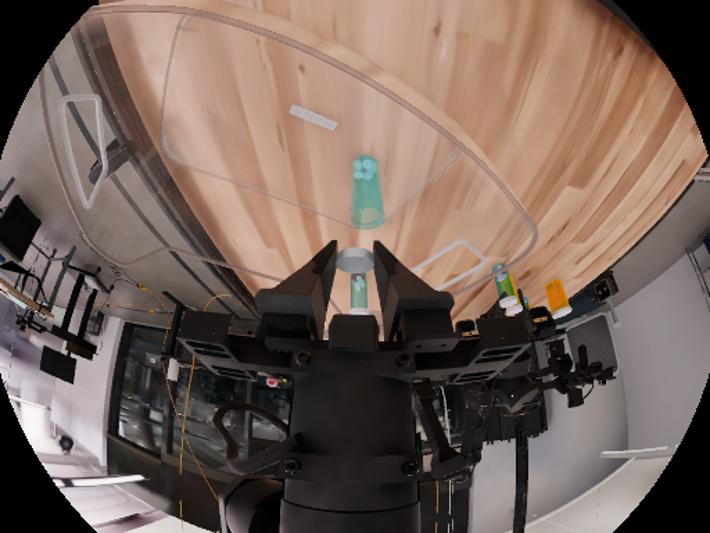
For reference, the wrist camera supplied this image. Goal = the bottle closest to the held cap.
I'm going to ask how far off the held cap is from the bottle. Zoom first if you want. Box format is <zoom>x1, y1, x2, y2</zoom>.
<zoom>280, 170, 420, 310</zoom>
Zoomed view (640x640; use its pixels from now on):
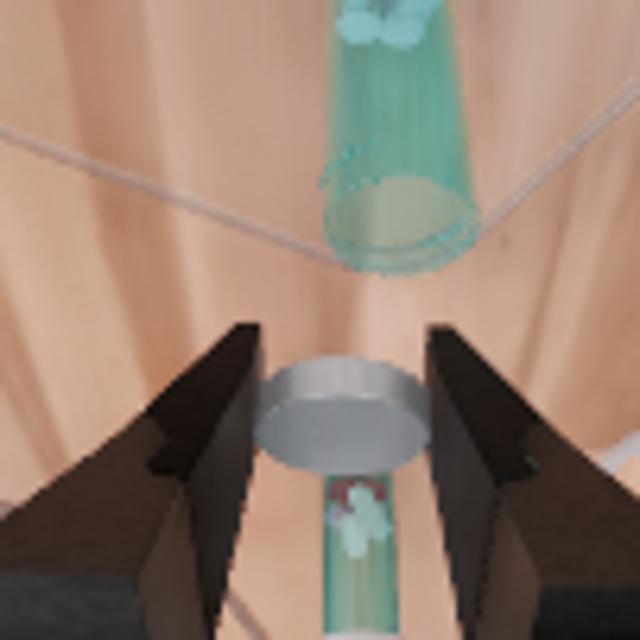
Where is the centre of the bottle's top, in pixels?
[401, 228]
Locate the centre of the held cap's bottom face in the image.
[343, 400]
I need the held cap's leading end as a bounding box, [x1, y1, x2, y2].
[255, 354, 430, 440]
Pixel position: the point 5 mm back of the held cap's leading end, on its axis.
[342, 429]
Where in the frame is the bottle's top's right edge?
[480, 227]
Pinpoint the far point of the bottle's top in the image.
[400, 278]
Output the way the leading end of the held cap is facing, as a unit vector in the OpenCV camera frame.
[0.01, -0.89, 0.46]
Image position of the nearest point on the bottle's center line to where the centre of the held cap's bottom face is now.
[405, 318]
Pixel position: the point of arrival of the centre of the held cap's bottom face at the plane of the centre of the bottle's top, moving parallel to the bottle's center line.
[342, 313]
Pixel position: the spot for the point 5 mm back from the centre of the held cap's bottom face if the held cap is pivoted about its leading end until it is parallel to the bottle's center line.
[343, 428]
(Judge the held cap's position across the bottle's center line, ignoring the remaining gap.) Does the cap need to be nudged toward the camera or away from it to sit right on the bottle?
Toward it
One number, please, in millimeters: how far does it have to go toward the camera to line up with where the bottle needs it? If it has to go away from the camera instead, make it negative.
+19.9 mm
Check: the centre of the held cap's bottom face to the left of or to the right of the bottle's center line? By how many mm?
Left, 9.2 mm
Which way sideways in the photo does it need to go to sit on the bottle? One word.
right
